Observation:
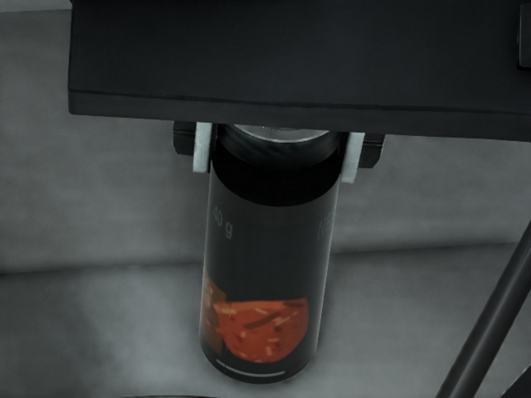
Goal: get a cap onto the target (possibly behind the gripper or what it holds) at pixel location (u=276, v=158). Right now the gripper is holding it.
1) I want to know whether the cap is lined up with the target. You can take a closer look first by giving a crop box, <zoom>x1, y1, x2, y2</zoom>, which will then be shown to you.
<zoom>130, 0, 420, 290</zoom>
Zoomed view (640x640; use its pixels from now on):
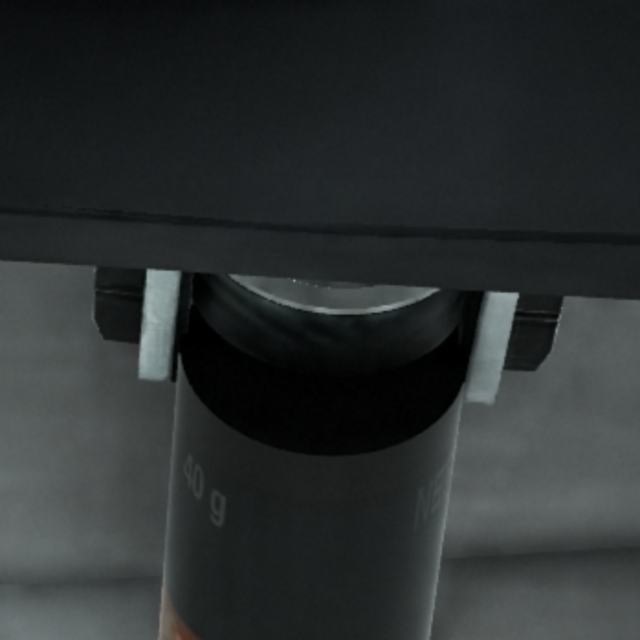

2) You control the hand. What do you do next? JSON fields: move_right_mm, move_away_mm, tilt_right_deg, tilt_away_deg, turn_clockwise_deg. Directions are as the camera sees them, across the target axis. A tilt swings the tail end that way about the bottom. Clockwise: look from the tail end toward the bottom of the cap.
{"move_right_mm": 0.5, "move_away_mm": -11.6, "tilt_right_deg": -1, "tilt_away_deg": -1, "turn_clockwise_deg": 0}
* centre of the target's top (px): [323, 350]
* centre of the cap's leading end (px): [327, 273]
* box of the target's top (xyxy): [178, 247, 467, 457]
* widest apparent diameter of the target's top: 289 px
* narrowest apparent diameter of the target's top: 207 px
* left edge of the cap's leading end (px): [184, 257]
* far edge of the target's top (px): [333, 248]
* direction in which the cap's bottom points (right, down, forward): [-0.08, 0.68, 0.73]
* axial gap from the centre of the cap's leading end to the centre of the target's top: 4 mm
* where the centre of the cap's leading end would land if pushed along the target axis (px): [325, 290]
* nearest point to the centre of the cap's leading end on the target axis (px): [325, 332]
